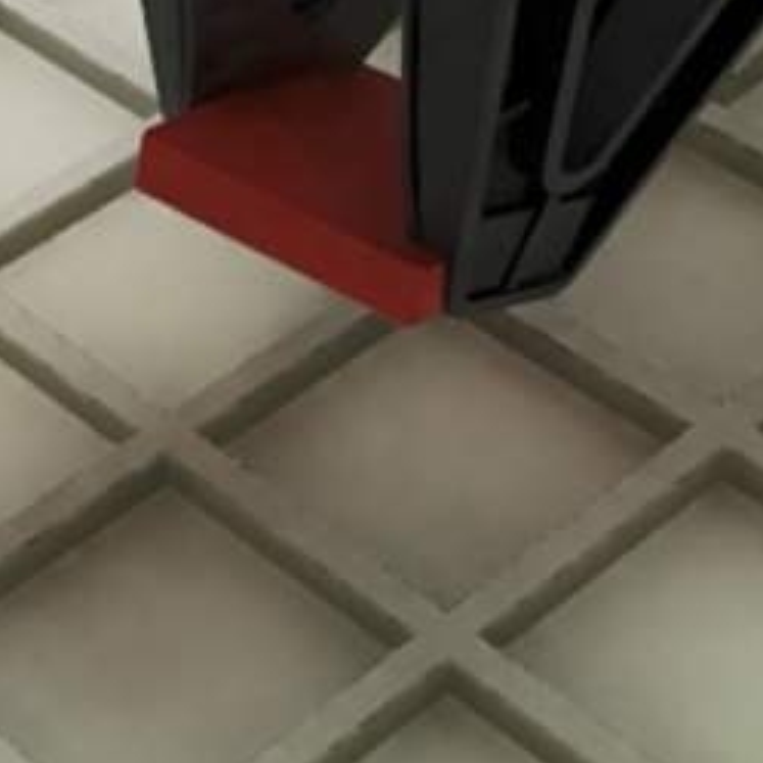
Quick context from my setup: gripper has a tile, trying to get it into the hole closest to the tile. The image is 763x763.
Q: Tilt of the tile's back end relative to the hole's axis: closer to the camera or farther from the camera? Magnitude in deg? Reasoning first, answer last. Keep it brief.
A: If it were straight, the tile would be seen about 51° from end-on
It's seen about 64° from end-on
Its back end leans 64 - 51 = 13° farther from the camera, so its bottom points closer to the camera
Final answer: 13° farther

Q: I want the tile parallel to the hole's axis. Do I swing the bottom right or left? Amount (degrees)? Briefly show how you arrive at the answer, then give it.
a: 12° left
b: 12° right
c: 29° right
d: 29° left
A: Bottom at (364, 209)
10 mm back along its center line: (391, 88)
If it were straight, that would be at (361, 100)
The difference has a component of 29.6 px right
At about 13.98 px/mm, that's 29.6 / 13.98 = 2.1 mm
Its back end leans asin(2.1 / 10) = 12° that way, so its bottom points left
Final answer: b

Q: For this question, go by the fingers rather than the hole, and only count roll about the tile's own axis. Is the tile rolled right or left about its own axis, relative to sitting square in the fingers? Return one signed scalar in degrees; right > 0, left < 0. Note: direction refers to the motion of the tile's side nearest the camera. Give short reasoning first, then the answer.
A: Across its bottom, its midline runs from (230, 144) to (506, 279)
Square in the fingers, that would run from (250, 137) to (487, 287)
So it's rolled about 11° right
Final answer: 11

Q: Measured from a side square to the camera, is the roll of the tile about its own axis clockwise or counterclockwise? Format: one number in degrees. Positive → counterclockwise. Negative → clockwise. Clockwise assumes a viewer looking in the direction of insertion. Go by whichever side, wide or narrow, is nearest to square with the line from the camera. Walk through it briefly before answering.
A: Across its bottom, its midline runs from (230, 144) to (506, 279)
Square to the camera, that would run from (198, 174) to (532, 245)
So it's rolled about 29° clockwise
Final answer: -29

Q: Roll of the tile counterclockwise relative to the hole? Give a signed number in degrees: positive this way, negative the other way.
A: 10

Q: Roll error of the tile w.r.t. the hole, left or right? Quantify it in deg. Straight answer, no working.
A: 10° right

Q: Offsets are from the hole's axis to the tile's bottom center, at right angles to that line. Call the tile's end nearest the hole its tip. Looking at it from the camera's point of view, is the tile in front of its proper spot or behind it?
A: behind

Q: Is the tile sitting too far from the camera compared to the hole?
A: Yes
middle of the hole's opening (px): (441, 428)
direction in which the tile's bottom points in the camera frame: [-0.15, 0.85, 0.50]
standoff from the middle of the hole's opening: 16.3 mm
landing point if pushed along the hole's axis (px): (368, 372)
